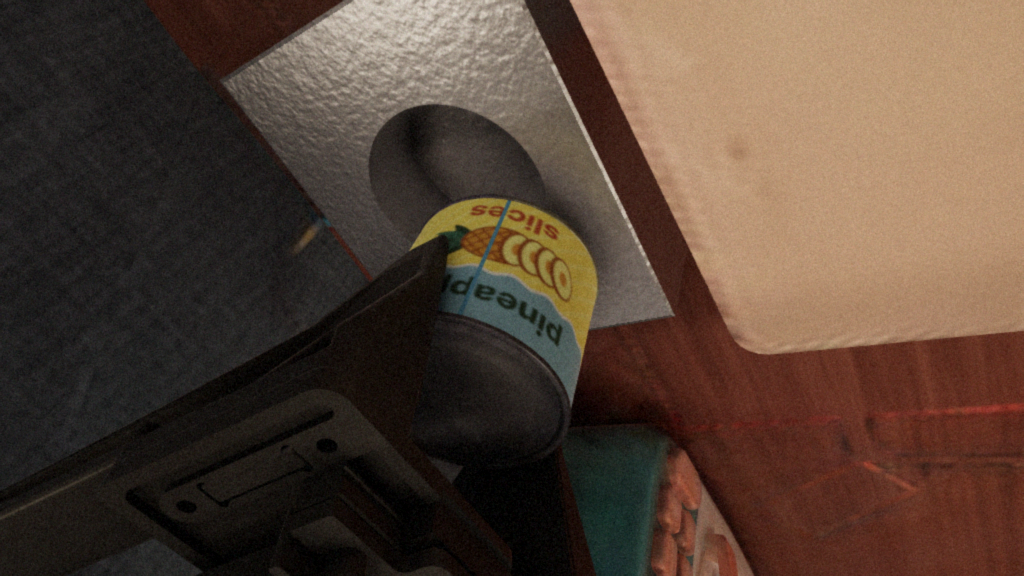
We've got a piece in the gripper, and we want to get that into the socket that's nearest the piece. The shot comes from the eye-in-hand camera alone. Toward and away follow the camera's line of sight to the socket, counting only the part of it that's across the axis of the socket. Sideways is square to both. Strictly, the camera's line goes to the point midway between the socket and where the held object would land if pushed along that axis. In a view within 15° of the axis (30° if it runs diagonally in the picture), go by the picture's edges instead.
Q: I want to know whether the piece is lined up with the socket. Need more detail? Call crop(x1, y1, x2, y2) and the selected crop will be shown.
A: crop(290, 40, 790, 540)
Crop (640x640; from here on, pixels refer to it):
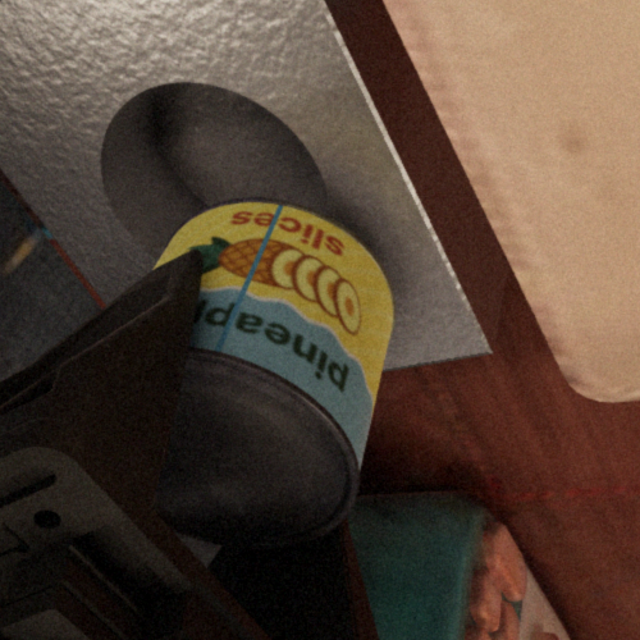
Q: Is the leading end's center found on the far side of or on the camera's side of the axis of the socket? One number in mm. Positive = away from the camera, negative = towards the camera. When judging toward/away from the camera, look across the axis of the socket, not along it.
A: 8
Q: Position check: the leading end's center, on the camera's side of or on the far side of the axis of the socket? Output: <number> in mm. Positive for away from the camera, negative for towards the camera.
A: 8
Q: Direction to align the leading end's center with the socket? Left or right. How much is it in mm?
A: Left, 28 mm
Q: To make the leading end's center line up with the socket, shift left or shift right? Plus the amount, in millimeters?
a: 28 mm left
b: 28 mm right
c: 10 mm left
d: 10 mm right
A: a
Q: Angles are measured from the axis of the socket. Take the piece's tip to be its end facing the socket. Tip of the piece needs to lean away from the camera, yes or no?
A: No
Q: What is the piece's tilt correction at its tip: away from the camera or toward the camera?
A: The tip needs 3° toward the camera.
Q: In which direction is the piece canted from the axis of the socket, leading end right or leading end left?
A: Left
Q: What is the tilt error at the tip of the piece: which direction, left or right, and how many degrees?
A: Left, 3°
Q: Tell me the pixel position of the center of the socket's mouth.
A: [211, 198]
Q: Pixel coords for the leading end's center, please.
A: [275, 299]
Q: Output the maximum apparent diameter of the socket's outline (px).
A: 248 px
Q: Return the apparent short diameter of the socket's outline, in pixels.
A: 186 px
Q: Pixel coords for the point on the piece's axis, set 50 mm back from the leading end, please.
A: [220, 442]
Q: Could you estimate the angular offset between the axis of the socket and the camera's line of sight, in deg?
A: 41°
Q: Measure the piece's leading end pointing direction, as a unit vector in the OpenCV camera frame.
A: [0.23, -0.65, 0.73]
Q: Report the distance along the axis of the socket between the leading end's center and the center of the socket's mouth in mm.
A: 14 mm
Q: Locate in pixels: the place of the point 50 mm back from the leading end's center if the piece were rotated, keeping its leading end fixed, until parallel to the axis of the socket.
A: [205, 441]
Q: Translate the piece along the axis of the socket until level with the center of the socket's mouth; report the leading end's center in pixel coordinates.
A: [290, 269]
